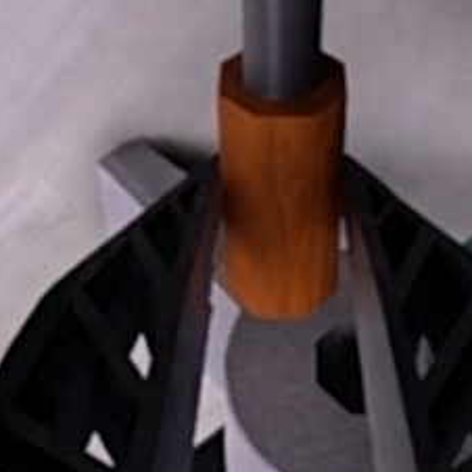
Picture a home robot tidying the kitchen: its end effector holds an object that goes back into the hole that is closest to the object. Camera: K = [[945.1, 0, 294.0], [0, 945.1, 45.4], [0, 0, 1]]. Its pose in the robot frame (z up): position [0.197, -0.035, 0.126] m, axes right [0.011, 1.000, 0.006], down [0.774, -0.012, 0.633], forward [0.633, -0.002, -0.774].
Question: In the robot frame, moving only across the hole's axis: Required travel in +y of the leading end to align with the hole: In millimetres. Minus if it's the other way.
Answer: +16.0
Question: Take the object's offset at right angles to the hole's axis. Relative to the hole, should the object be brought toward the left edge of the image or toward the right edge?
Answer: It should be brought toward the right edge.
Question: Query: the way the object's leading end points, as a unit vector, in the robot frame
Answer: [1.00, -0.02, 0.07]
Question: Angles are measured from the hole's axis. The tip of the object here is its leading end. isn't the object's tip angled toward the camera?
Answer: yes
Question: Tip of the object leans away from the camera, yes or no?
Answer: No
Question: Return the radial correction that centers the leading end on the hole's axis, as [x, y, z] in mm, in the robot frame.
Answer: [0.5, 16.0, -2.0]
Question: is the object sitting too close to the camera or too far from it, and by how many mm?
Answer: too close to the camera, 3.6 mm
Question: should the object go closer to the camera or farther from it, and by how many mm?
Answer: farther from the camera, 3.6 mm
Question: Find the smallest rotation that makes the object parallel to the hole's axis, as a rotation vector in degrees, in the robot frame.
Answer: [0, 4, -1]
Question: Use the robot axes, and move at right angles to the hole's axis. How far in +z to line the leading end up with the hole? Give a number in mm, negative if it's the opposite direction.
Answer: -2.0
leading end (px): (281, 275)
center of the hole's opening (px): (370, 363)
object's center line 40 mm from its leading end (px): (282, 69)
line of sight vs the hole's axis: 32.7 degrees
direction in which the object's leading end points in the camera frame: [-0.01, 0.82, 0.58]
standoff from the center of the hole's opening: 27.3 mm
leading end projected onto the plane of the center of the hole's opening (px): (279, 372)
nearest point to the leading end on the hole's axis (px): (383, 265)
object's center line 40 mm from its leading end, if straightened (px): (286, 82)
